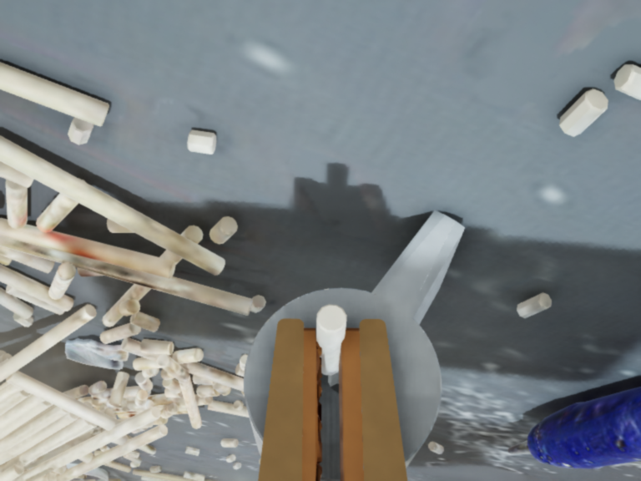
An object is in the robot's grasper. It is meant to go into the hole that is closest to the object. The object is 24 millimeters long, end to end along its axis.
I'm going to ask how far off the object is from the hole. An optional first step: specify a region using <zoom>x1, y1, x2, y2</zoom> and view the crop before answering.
<zoom>270, 320, 400, 450</zoom>
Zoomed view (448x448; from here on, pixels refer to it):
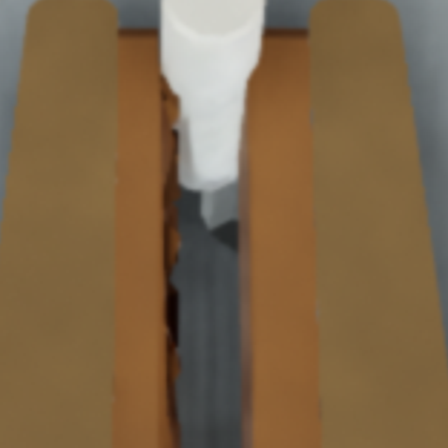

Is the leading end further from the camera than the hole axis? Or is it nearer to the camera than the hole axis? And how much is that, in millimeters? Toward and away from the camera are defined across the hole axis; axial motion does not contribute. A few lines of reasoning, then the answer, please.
Leading end at (203, 149), hole at (252, 202)
Gap along the axis ≈ 11.2 mm
Pushed straight in, it lands at (197, 207)
Its miss has a component of 12.9 px nearer to the camera
Scale that way ≈ 17.15 px/mm
Offset = 12.9 / 17.15 = 0.8 mm
Answer: Nearer, 0.8 mm

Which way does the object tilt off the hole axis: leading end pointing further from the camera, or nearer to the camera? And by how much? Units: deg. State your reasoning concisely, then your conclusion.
If it were straight, the object would be seen about 17° from end-on
It's seen about 17° from end-on
Its back end leans 17 - 17 = 0°
Answer: 0°
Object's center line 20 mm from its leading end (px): (212, 19)
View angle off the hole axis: 16°
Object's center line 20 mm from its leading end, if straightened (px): (216, 21)
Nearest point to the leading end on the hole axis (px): (262, 144)
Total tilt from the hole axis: 1°
